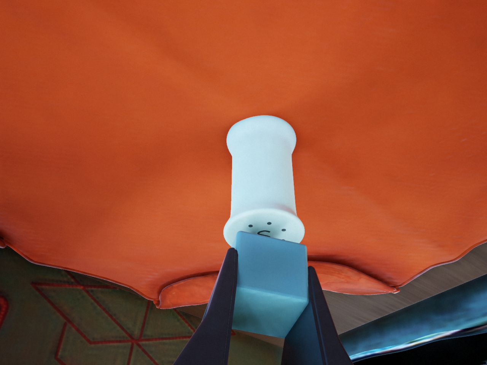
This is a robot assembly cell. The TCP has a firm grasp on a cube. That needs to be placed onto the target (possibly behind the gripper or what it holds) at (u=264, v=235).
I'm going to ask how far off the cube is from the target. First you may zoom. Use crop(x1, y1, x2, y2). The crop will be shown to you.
crop(180, 160, 380, 360)
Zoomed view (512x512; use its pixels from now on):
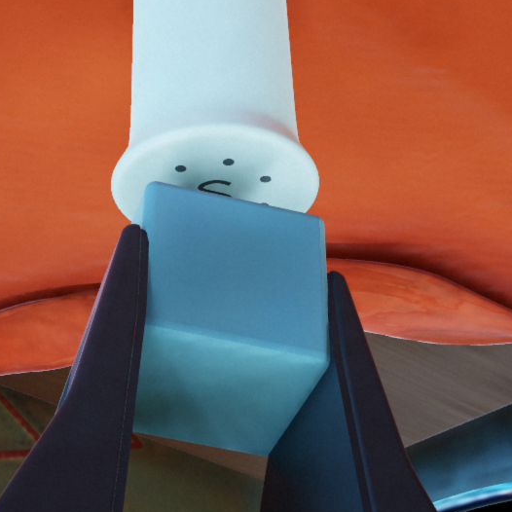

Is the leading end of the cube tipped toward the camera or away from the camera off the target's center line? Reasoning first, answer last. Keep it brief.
If it were straight, the cube would be seen about 59° from end-on
It's seen about 51° from end-on
Its back end leans 59 - 51 = 8° toward the camera, so its leading end points away from the camera
Final answer: Away

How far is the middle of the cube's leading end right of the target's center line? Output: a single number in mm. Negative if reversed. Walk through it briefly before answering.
Leading end at [213, 248], target at [215, 193]
Gap along the axis ≈ 10.2 mm
Pushed straight on, it lands at [211, 185]
Its miss has a component of 3.1 px left
Scale that way ≈ 7.15 px/mm
Offset = 3.1 / 7.15 = 0.4 mm
Final answer: -0.4

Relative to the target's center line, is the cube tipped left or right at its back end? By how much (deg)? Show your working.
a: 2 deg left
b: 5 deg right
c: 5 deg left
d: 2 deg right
Leading end at [213, 248]
20 mm back along its center line: [209, 377]
If it were straight, that would be at [216, 387]
The difference has a component of 6.7 px left
At about 8.11 px/mm, that's 6.7 / 8.11 = 0.8 mm
Its back end leans asin(0.8 / 20) = 2° that way, so its leading end points right
Final answer: a

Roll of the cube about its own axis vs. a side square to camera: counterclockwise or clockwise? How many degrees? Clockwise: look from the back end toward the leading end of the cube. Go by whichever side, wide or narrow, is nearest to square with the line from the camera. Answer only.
Clockwise, 15 deg

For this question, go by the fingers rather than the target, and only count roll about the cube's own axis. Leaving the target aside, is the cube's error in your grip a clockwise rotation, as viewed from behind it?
No

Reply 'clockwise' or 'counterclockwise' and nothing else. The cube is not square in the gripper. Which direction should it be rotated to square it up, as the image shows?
clockwise

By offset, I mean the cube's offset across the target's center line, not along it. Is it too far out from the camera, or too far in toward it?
Too far in toward the camera, 2.1 mm.

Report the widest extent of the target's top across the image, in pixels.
208 px

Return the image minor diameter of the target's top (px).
116 px

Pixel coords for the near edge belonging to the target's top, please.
[213, 130]

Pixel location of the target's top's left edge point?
[110, 195]

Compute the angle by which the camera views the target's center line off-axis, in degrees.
56 deg

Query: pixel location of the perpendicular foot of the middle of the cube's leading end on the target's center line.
[216, 256]

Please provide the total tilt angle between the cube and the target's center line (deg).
8 deg
